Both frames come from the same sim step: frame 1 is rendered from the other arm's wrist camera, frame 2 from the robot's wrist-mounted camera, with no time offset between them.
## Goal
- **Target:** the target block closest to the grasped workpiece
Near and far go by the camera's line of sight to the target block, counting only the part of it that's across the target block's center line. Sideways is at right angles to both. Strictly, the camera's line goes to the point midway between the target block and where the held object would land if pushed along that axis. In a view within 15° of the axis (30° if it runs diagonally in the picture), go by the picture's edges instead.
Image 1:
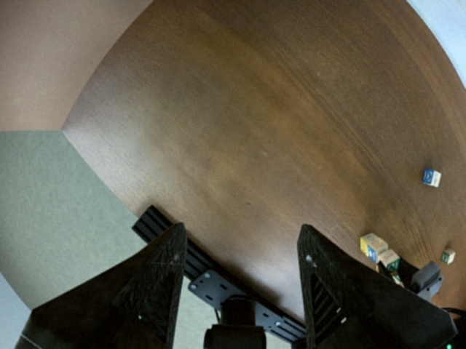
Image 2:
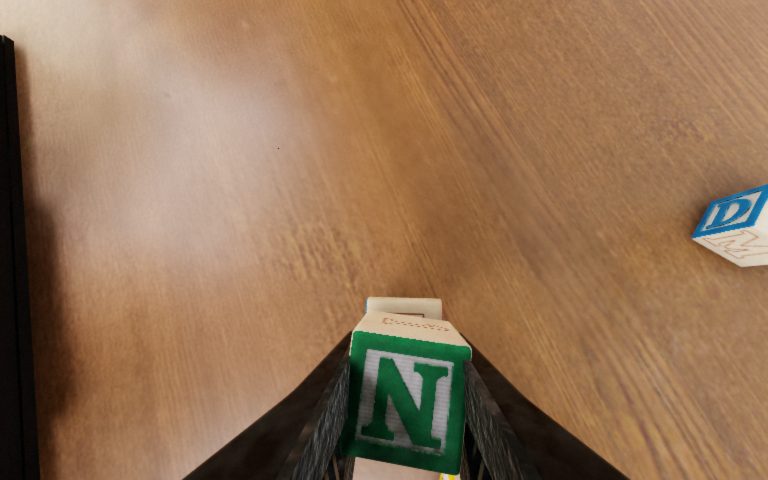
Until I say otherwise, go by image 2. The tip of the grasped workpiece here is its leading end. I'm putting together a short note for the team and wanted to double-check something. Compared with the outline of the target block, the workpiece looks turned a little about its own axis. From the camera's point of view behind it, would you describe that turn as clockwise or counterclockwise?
Clockwise

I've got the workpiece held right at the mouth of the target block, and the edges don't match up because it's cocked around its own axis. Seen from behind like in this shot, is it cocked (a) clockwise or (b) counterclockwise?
a

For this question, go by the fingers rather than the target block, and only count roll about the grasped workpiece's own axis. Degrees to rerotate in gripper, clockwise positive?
-7°

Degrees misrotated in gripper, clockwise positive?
+7°

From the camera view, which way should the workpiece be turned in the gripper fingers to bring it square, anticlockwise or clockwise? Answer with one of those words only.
anticlockwise

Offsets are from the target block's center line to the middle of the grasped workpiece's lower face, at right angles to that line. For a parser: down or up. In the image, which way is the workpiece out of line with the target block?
down

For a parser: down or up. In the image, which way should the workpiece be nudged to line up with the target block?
up

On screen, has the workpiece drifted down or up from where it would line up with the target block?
Down

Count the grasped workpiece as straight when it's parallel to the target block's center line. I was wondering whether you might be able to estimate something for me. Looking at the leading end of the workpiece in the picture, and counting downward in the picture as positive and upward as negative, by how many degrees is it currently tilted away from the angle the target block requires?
-7°
